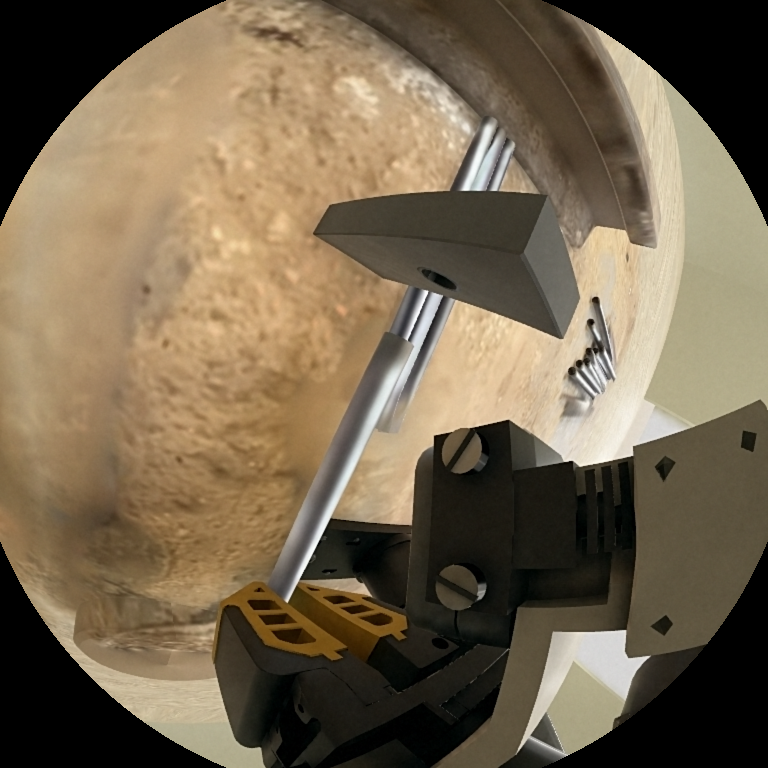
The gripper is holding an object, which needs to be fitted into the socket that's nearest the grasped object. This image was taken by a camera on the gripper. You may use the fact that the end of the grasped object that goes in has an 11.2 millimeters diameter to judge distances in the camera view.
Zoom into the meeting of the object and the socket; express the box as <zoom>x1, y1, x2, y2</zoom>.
<zoom>290, 200, 510, 420</zoom>
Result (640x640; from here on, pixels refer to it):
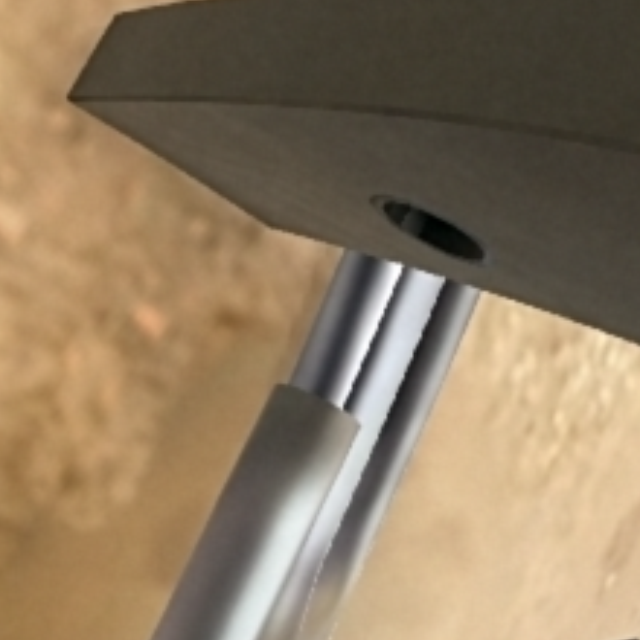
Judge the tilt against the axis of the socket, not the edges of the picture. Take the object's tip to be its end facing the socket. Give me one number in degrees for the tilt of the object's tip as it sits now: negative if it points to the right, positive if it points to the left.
+1.7°
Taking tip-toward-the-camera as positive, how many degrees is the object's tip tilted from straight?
-10.2 degrees
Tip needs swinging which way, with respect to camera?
Toward the camera.
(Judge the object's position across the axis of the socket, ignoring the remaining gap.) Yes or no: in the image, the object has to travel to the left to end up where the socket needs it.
No
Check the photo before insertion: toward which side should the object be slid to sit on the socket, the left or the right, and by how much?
The right, 3 mm
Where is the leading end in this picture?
(317, 406)
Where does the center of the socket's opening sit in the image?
(433, 231)
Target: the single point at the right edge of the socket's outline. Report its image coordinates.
(484, 259)
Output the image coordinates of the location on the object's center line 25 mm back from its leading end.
(223, 599)
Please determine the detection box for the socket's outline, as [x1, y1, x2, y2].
[381, 201, 485, 260]
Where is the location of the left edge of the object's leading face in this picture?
(273, 384)
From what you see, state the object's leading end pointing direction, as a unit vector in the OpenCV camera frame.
[0.44, -0.90, 0.02]
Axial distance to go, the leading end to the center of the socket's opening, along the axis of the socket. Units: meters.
0.025 m
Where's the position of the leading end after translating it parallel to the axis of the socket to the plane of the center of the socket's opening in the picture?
(414, 220)
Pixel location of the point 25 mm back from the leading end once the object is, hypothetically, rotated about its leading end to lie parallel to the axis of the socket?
(221, 591)
